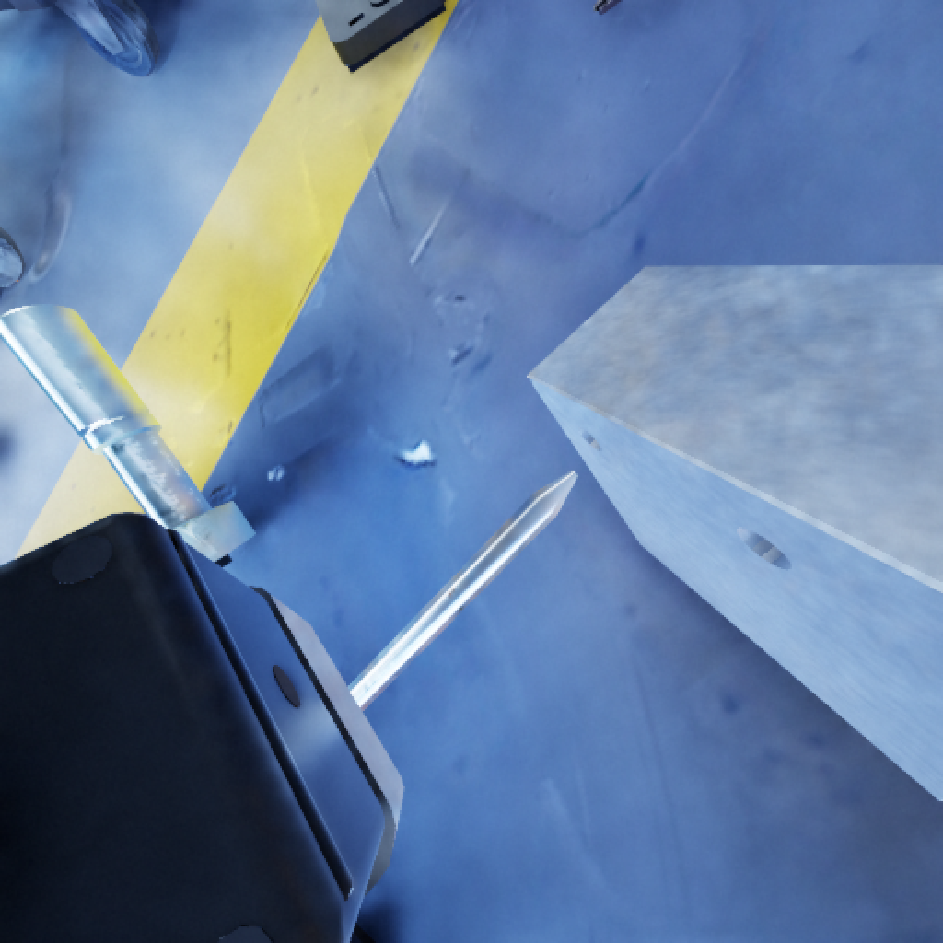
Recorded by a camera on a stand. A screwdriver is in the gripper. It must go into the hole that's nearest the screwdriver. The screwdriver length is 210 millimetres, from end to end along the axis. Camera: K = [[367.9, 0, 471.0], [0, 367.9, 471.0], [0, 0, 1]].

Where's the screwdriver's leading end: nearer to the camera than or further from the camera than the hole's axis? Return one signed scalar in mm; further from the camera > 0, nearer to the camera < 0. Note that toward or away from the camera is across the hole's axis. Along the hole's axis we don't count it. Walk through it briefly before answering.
Leading end at [575, 472], hole at [589, 438]
Gap along the axis ≈ 7.7 mm
Pushed straight in, it lands at [607, 444]
Its miss has a component of 9.4 px nearer to the camera
Scale that way ≈ 1.27 px/mm
Offset = 9.4 / 1.27 = 7.4 mm
So: -7.4
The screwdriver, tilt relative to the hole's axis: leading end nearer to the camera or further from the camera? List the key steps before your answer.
If it were straight, the screwdriver would be seen about 82° from end-on
It's seen about 88° from end-on
Its back end leans 88 - 82 = 6° further from the camera, so its leading end points nearer to the camera
So: nearer
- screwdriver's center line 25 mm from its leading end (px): [482, 566]
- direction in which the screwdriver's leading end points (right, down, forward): [0.67, -0.72, -0.16]
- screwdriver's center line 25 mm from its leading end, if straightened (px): [474, 562]
